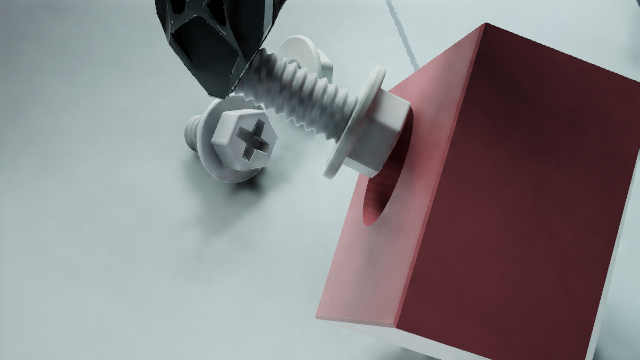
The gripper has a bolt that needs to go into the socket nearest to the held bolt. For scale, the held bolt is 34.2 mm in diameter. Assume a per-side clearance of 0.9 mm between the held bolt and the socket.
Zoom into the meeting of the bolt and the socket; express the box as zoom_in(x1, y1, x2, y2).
zoom_in(230, 0, 520, 290)
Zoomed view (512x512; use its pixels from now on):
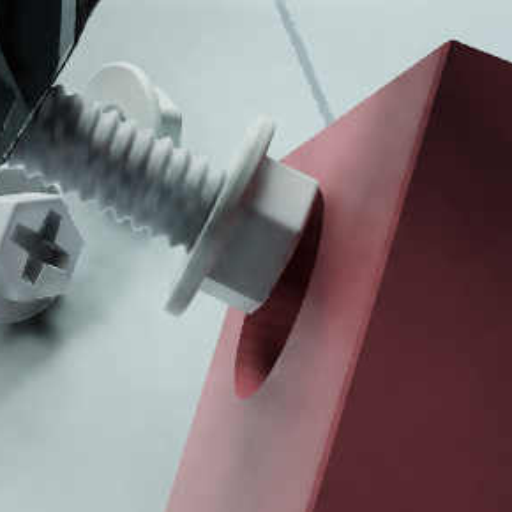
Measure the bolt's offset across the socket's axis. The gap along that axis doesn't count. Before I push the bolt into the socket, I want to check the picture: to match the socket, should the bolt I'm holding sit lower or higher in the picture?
lower
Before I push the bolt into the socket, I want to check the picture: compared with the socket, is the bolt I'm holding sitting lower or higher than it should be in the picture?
higher
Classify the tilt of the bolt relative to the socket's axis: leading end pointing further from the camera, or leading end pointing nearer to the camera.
nearer
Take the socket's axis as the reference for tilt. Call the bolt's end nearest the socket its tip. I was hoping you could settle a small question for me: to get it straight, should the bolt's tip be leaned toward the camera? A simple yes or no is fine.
No
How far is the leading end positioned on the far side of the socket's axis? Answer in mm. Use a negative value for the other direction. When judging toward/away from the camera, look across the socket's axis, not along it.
-6.1
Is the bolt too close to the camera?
Yes.
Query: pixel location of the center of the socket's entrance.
(277, 292)
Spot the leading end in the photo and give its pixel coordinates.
(287, 251)
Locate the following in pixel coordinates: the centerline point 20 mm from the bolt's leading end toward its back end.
(172, 194)
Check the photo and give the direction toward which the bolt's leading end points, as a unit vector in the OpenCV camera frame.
[0.90, 0.44, 0.04]
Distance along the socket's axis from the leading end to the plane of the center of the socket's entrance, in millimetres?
2.1 mm
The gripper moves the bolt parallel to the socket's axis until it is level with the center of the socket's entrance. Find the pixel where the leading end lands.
(300, 256)
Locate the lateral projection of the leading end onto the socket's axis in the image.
(265, 288)
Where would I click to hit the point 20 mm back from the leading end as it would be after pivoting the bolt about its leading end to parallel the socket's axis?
(168, 208)
